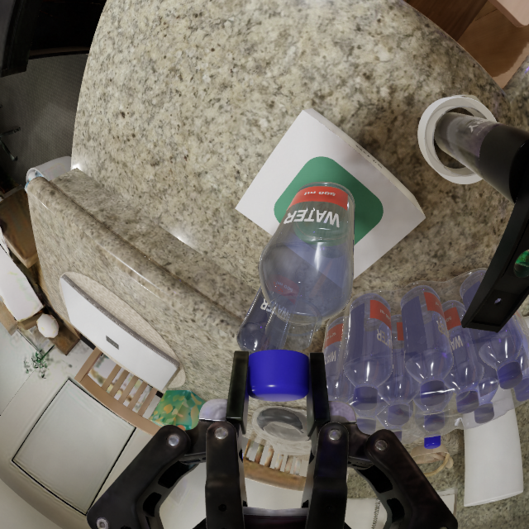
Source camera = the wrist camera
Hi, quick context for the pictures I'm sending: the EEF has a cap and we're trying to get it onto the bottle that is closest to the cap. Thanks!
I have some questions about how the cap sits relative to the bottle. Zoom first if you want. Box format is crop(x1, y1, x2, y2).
crop(210, 280, 340, 410)
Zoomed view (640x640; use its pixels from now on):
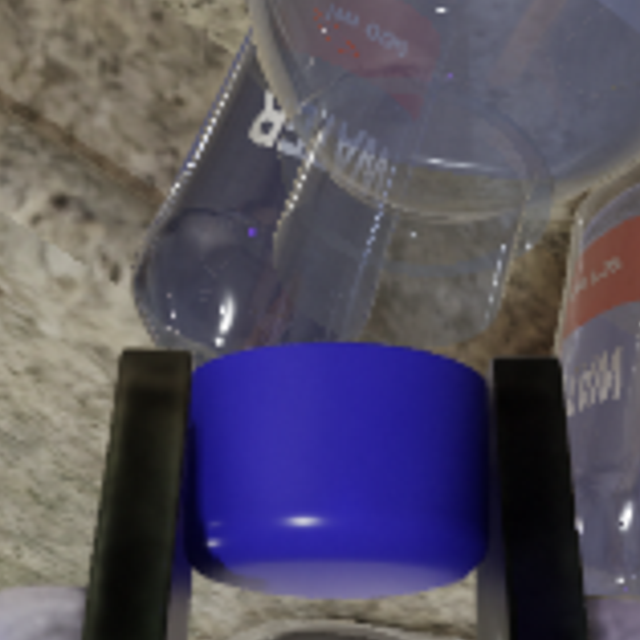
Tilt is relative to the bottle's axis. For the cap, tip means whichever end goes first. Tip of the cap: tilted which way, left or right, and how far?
16° to the left
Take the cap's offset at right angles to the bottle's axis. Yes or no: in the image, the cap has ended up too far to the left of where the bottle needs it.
Yes
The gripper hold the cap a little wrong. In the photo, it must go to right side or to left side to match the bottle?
Right side
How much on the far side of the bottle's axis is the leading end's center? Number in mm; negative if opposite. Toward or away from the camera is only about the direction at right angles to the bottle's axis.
4.1
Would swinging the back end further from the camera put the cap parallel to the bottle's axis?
no
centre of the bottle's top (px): (382, 278)
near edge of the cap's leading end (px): (364, 340)
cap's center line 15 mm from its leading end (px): (333, 533)
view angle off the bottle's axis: 53 deg
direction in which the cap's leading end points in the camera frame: [0.04, -0.78, 0.62]
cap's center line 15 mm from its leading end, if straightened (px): (293, 514)
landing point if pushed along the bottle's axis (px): (367, 298)
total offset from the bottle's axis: 4.2 mm
